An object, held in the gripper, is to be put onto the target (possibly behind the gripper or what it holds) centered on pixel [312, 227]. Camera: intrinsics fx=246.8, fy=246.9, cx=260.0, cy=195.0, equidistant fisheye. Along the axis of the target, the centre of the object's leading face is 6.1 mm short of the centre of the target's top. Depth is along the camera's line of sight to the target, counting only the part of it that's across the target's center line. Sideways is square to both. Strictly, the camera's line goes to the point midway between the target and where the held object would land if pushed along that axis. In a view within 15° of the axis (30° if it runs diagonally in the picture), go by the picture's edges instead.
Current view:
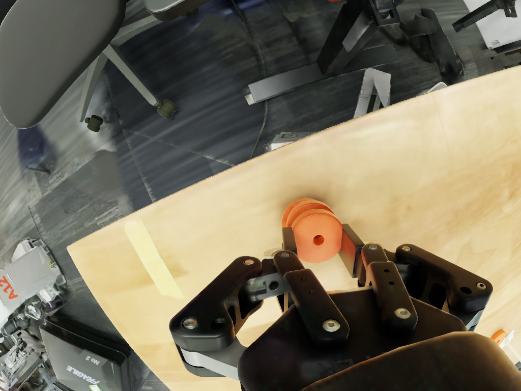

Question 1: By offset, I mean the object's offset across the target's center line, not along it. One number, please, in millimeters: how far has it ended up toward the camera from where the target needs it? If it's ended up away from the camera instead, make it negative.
-2.2 mm
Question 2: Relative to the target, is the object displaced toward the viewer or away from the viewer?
Away from the viewer
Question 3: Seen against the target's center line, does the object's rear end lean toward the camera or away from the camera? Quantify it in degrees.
away, 3 degrees
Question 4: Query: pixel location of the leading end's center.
(315, 233)
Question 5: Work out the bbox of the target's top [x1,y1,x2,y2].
[287, 203, 337, 251]
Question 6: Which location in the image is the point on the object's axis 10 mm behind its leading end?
(318, 239)
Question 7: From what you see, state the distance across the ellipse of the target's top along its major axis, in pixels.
51 px
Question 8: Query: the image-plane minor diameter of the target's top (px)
47 px
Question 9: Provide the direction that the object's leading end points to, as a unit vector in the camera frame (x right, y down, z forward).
[0.03, -0.26, 0.96]
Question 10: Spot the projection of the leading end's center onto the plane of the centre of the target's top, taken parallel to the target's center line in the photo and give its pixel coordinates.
(314, 230)
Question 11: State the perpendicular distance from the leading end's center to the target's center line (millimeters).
2.2 mm
